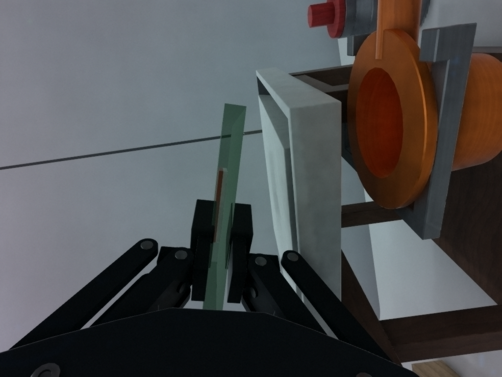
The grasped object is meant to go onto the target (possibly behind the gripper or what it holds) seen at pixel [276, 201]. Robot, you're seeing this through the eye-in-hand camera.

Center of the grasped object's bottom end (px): (226, 213)
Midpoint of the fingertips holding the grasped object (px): (222, 214)
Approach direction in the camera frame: [0.99, -0.14, -0.01]
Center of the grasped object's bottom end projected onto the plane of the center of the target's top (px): (281, 206)

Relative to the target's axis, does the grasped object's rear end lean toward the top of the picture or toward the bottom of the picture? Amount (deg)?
13.4 deg up

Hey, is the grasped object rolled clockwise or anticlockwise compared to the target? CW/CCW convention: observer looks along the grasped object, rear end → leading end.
Anticlockwise

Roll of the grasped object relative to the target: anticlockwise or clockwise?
Anticlockwise

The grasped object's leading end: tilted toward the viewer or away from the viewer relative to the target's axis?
Away
